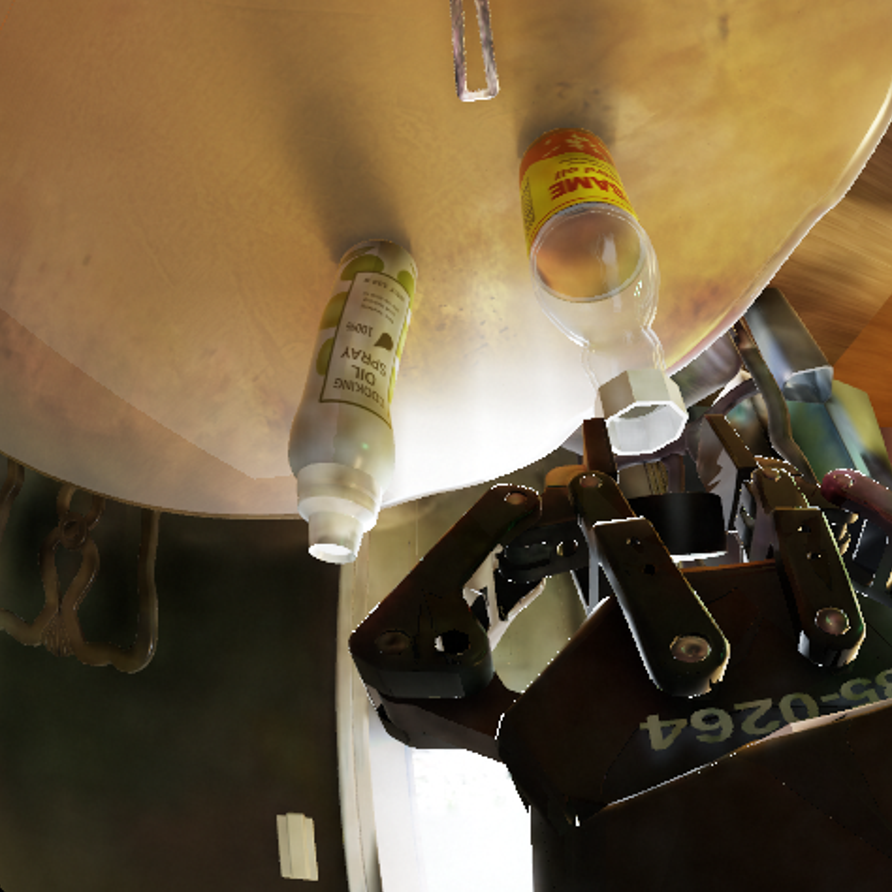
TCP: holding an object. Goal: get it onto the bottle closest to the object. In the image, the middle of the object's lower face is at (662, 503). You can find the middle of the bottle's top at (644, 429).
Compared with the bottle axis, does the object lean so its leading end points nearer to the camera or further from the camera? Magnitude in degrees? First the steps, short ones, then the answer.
Leading end at (662, 503)
10 mm back along its center line: (666, 536)
If it were straight, that would be at (670, 532)
The difference has a component of 3.8 px further from the camera
At about 1.31 px/mm, that's 3.8 / 1.31 = 2.9 mm
Its rear end leans asin(2.9 / 10) = 17° that way, so its leading end points nearer to the camera
Answer: 17 degrees nearer
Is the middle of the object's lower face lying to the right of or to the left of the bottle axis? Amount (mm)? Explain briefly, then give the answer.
Leading end at (662, 503), bottle at (644, 429)
Gap along the axis ≈ 28.2 mm
Pushed straight on, it lands at (642, 428)
Its miss has a component of 1.2 px to the left
Scale that way ≈ 3.04 px/mm
Offset = 1.2 / 3.04 = 0.4 mm
Answer: 0.4 mm left
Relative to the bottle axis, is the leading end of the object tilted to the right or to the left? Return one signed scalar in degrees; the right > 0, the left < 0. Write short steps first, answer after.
Leading end at (662, 503)
10 mm back along its center line: (666, 536)
If it were straight, that would be at (670, 532)
The difference has a component of 5.5 px to the left
At about 3.43 px/mm, that's 5.5 / 3.43 = 1.6 mm
Its rear end leans asin(1.6 / 10) = 9° that way, so its leading end points to the right
Answer: +9
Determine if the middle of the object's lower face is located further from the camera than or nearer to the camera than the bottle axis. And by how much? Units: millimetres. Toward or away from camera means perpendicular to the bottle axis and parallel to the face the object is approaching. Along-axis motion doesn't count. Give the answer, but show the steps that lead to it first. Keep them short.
Leading end at (662, 503), bottle at (644, 429)
Gap along the axis ≈ 28.2 mm
Pushed straight on, it lands at (642, 428)
Its miss has a component of 1.5 px nearer to the camera
Scale that way ≈ 1.73 px/mm
Offset = 1.5 / 1.73 = 0.9 mm
Answer: 0.9 mm nearer
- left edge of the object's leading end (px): (604, 509)
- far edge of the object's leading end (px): (667, 511)
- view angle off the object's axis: 81 degrees
